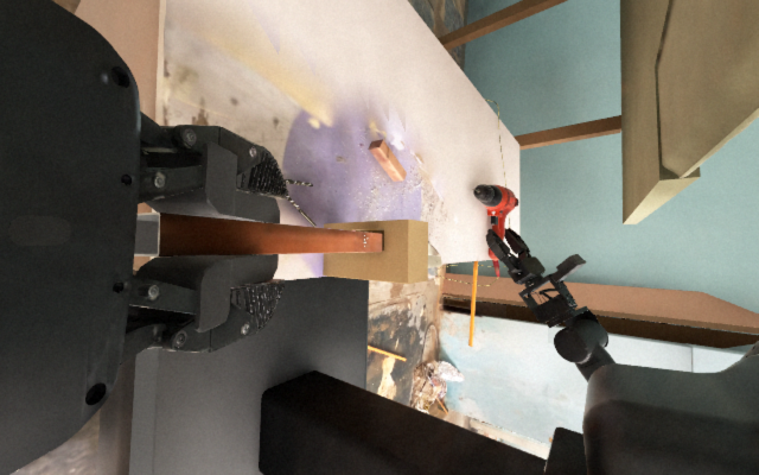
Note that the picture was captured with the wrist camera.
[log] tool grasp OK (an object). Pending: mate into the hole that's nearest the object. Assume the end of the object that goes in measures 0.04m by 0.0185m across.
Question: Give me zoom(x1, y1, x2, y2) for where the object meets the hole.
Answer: zoom(180, 90, 410, 320)
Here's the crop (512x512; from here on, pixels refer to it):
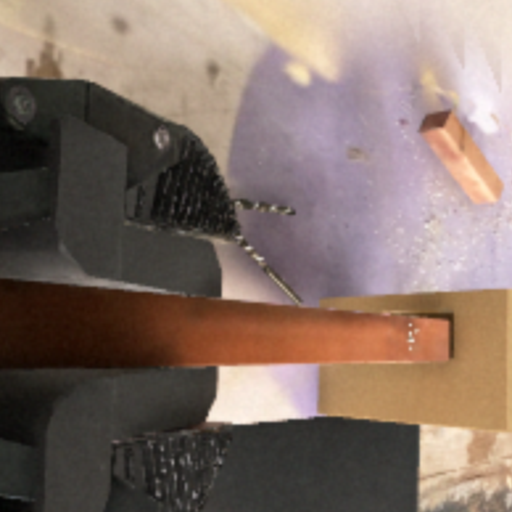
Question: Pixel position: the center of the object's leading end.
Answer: (411, 340)
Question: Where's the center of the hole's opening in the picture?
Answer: (415, 334)
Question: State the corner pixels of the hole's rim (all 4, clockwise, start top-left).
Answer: (380, 311), (454, 308), (453, 359), (380, 357)
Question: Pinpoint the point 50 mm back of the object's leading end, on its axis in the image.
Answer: (345, 338)
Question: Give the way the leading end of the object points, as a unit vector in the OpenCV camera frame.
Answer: [0.48, 0.03, 0.88]
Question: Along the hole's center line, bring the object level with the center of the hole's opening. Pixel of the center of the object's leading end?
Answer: (418, 341)
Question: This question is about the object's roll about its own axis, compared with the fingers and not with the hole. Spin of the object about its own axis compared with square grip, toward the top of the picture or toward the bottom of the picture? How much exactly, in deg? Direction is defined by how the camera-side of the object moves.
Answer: up, 2 degrees
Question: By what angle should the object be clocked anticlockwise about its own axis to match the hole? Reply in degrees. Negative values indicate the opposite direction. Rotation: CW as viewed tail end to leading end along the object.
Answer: -1
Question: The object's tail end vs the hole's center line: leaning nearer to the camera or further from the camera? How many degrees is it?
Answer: nearer, 8 degrees
